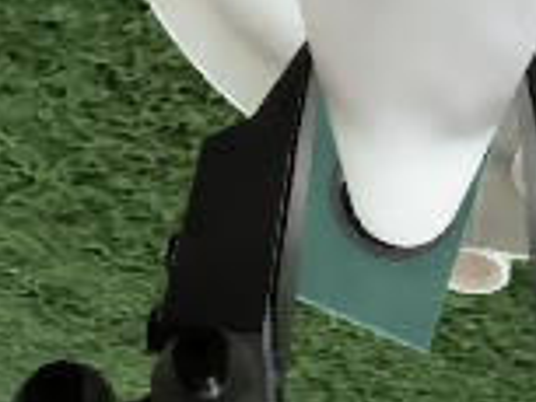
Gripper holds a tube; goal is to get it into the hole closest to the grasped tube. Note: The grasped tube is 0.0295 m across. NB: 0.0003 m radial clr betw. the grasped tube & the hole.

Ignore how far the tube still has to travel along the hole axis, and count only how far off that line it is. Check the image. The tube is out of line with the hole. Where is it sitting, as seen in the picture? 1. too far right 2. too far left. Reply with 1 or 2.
1
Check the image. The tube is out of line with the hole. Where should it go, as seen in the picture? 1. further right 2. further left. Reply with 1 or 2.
2
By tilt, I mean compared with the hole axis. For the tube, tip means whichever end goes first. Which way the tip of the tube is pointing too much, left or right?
It points too much to the right.
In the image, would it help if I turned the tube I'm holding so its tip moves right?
No
